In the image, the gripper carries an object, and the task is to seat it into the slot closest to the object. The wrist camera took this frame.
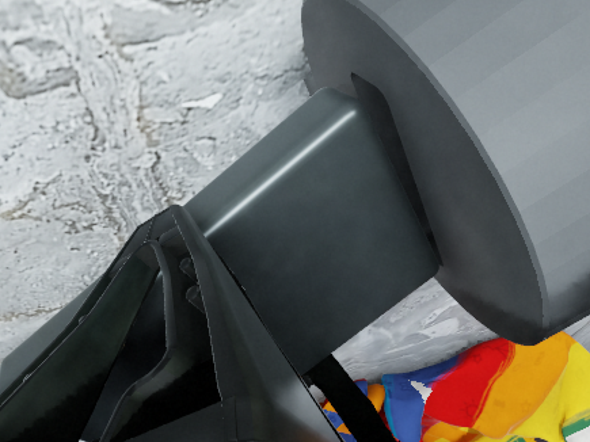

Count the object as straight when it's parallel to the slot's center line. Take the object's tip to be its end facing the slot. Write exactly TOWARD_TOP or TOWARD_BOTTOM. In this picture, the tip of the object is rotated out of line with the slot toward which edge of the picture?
TOWARD_TOP
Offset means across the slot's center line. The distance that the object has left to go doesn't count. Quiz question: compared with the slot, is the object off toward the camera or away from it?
Toward it
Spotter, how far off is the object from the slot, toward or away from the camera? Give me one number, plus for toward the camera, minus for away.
+5.9 mm
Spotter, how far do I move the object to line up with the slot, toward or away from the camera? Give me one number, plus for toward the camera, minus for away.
-5.9 mm
